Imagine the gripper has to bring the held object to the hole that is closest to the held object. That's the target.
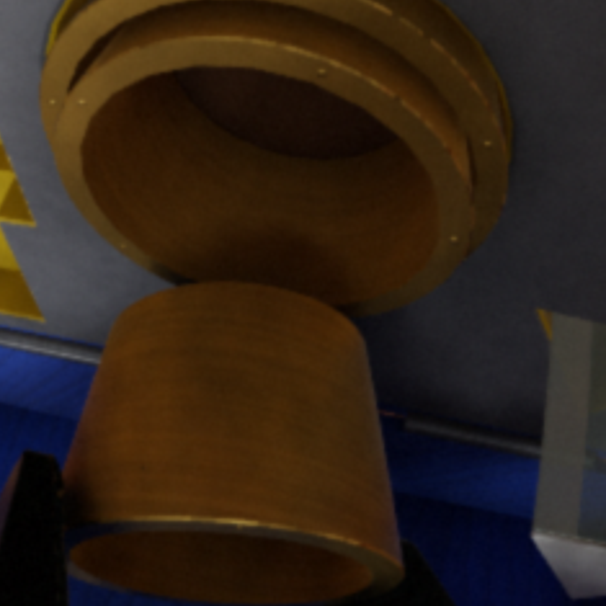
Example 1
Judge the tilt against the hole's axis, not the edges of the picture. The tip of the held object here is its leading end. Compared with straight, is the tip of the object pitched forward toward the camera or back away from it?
The tip is pitched back away from the camera.
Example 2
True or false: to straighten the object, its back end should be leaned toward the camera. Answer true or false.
false
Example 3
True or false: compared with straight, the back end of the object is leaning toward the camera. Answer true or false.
true
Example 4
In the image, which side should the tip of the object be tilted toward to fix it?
Right
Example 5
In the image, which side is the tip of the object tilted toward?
Left
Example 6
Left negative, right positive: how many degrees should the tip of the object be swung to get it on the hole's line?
10°
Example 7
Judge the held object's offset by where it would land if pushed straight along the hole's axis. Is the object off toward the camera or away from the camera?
away from the camera
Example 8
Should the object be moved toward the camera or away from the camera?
toward the camera
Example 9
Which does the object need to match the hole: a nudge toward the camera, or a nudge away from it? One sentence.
It needs a nudge toward the camera.
